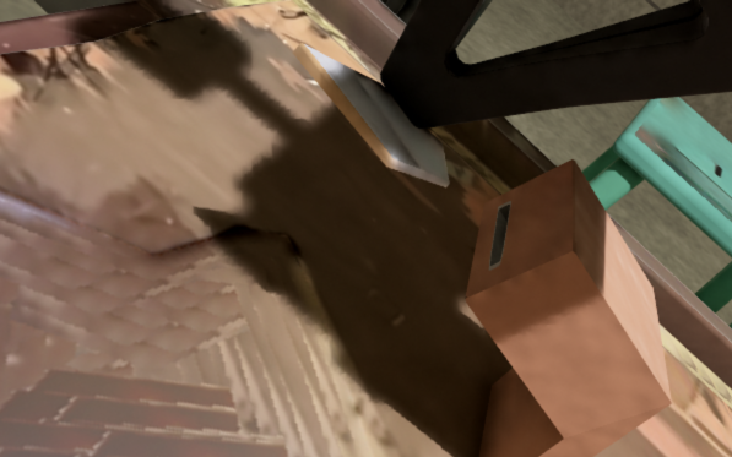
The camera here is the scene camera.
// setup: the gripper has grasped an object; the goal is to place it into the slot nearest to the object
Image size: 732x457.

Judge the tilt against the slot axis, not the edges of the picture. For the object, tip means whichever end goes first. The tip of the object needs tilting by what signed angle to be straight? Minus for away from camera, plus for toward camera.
+4°

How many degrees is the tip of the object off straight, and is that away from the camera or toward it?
4°, away from the camera

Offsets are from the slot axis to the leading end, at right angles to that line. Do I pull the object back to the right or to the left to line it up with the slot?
right

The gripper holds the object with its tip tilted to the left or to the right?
The tip is tilted to the right.

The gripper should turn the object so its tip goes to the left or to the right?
So the tip goes to the left.

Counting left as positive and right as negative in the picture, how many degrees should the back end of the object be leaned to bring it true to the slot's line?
-14°

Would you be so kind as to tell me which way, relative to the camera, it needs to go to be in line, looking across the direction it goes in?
Away from the camera
